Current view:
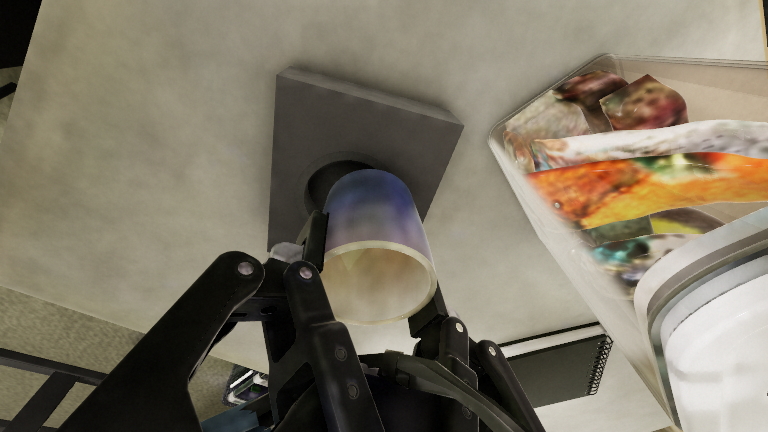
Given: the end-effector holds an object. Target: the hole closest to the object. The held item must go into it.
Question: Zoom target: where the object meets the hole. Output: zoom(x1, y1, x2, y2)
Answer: zoom(250, 120, 500, 370)
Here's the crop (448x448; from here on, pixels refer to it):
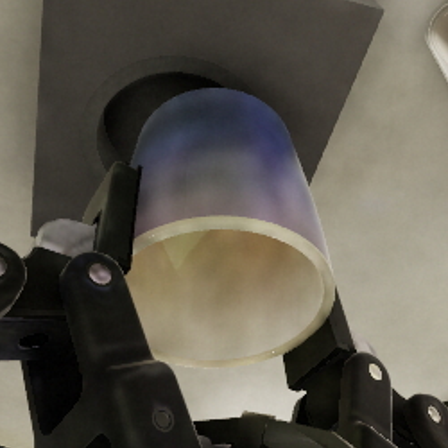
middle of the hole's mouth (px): (177, 145)
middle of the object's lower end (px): (214, 151)
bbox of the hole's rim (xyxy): [96, 72, 255, 207]
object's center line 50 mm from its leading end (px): (217, 257)
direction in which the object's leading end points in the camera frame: [-0.05, -0.63, 0.78]
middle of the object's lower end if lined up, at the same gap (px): (176, 158)
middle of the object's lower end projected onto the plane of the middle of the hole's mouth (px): (214, 139)
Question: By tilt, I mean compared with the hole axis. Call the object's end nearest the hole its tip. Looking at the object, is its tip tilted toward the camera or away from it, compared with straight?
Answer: toward
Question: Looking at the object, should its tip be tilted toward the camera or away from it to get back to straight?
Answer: away
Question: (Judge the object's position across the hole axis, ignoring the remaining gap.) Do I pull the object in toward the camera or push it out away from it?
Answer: Push it out away from the camera, 2.9 mm.
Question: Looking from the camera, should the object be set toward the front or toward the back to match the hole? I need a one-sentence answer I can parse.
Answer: It should be set toward the back.
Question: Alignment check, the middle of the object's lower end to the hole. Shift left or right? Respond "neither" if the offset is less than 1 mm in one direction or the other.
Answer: left
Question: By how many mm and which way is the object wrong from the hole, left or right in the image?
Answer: 13.7 mm right
